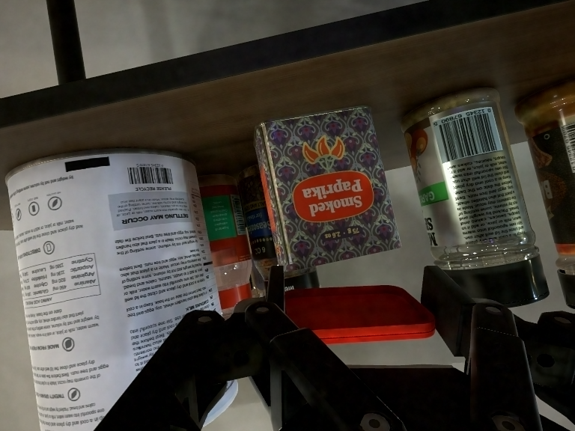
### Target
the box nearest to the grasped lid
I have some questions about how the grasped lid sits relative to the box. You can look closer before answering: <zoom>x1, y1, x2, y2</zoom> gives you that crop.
<zoom>170, 81, 520, 431</zoom>
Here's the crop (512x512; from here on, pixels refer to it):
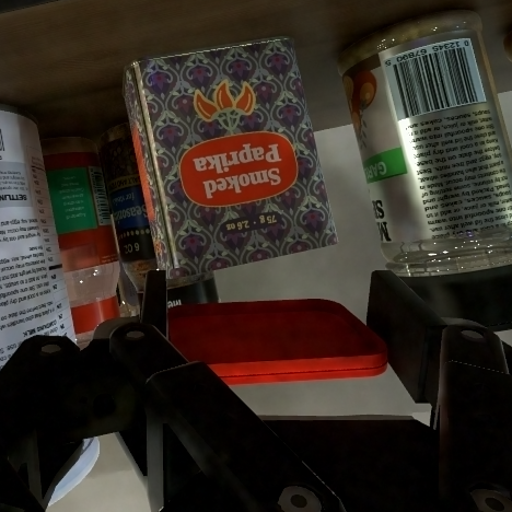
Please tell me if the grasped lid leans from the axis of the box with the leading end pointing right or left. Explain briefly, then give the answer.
Leading end at (266, 326)
10 mm back along its center line: (266, 355)
If it were straight, that would be at (273, 357)
The difference has a component of 6.8 px left
At about 3.19 px/mm, that's 6.8 / 3.19 = 2.1 mm
Its back end leans asin(2.1 / 10) = 12° that way, so its leading end points right
Answer: Right
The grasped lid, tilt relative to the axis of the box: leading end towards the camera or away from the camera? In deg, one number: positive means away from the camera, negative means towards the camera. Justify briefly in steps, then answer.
Leading end at (266, 326)
10 mm back along its center line: (266, 355)
If it were straight, that would be at (273, 357)
The difference has a component of 1.8 px away from the camera
At about 0.83 px/mm, that's 1.8 / 0.83 = 2.2 mm
Its back end leans asin(2.2 / 10) = 13° that way, so its leading end points towards the camera
Answer: -13
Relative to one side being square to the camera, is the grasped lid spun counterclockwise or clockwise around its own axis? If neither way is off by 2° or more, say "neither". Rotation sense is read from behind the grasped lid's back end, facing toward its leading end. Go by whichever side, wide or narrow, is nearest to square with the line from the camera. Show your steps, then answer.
Across its leading end, its midline runs from (167, 330) to (362, 321)
Square to the camera, that would run from (169, 319) to (371, 333)
So it's rolled about 16° clockwise
Answer: Clockwise
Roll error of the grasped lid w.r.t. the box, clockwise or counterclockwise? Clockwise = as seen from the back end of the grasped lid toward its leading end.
Counterclockwise
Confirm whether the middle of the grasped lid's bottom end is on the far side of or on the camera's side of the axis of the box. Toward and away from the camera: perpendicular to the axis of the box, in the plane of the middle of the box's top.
Camera's side
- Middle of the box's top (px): (243, 259)
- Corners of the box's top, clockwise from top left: (159, 273), (301, 243), (346, 242), (168, 280)
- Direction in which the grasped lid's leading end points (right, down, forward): [-0.01, -0.99, -0.16]
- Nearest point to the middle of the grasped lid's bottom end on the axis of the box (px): (254, 310)
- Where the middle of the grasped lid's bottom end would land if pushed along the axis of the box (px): (253, 264)
